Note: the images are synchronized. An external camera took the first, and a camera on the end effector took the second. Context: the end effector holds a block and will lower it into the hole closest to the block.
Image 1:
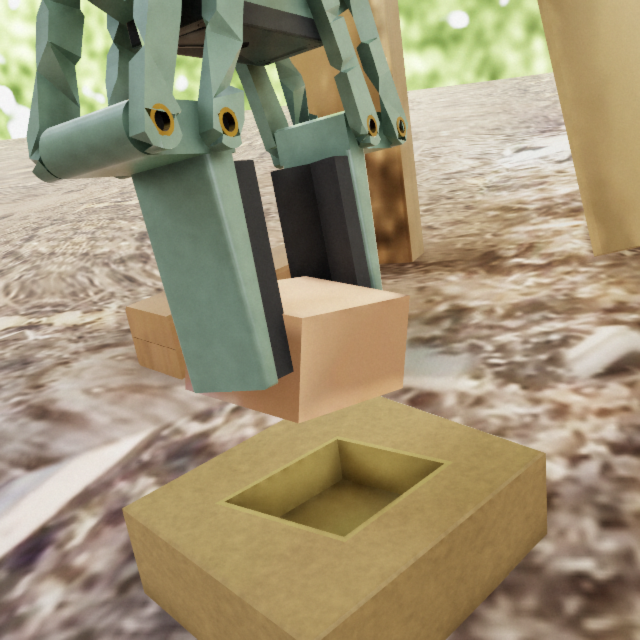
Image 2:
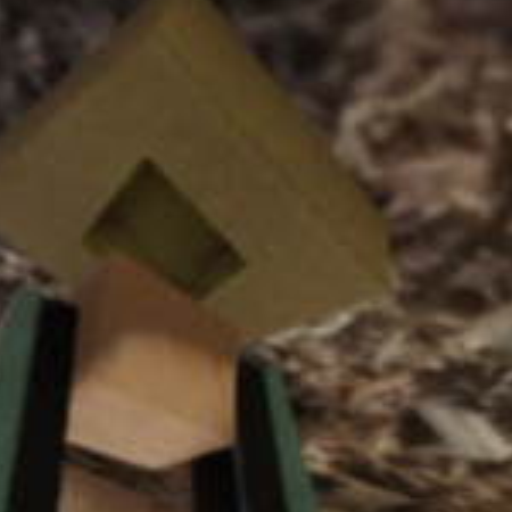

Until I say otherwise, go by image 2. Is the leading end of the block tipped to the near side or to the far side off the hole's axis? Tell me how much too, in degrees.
Near side, 8°
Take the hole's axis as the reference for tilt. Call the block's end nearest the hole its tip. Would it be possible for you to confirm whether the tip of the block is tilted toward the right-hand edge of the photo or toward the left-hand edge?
It is tilted toward the left-hand edge.
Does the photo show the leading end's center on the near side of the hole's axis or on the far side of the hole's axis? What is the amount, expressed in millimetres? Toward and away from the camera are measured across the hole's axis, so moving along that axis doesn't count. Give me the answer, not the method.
Near side, 7 mm
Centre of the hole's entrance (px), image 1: (335, 482)
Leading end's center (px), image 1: (296, 388)
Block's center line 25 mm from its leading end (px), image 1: (299, 297)
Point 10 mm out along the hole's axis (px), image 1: (331, 451)
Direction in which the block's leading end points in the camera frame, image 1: [-0.04, 0.96, 0.27]
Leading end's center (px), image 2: (144, 320)
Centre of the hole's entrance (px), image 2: (163, 249)
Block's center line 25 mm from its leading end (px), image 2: (128, 429)
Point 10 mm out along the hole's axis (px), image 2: (155, 277)
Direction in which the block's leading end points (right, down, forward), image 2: [0.09, -0.84, 0.53]
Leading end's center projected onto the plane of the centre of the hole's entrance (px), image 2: (169, 231)
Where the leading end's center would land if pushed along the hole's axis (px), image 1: (310, 481)
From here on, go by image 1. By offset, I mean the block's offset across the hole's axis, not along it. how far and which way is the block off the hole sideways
7 mm left
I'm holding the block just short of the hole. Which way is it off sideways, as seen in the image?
Left.
